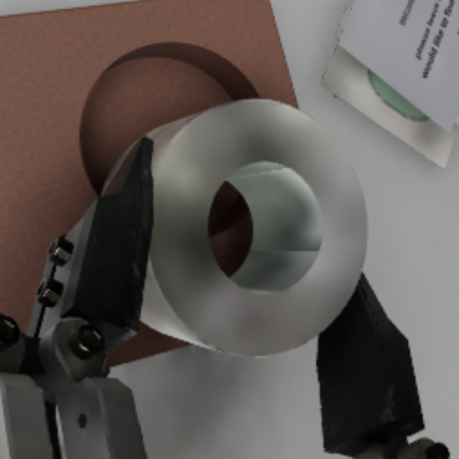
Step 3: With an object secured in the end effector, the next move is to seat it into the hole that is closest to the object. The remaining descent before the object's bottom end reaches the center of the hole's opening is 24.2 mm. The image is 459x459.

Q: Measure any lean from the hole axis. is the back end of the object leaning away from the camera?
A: yes

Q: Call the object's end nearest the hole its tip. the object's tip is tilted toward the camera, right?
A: yes

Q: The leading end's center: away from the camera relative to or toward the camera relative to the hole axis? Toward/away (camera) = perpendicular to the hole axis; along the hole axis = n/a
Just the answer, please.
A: Toward

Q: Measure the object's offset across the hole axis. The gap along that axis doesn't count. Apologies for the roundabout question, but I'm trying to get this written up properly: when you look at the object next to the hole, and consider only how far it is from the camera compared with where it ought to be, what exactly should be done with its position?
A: Move it farther from the camera

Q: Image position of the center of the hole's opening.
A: (180, 139)

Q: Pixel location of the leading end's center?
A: (203, 229)

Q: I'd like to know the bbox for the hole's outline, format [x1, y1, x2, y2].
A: [79, 42, 272, 241]

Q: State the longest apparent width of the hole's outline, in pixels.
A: 202

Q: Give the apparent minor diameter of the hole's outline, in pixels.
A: 189

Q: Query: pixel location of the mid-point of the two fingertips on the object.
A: (244, 196)

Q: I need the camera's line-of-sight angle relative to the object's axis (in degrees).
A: 27.6

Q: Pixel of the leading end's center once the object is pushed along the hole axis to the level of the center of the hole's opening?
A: (176, 230)
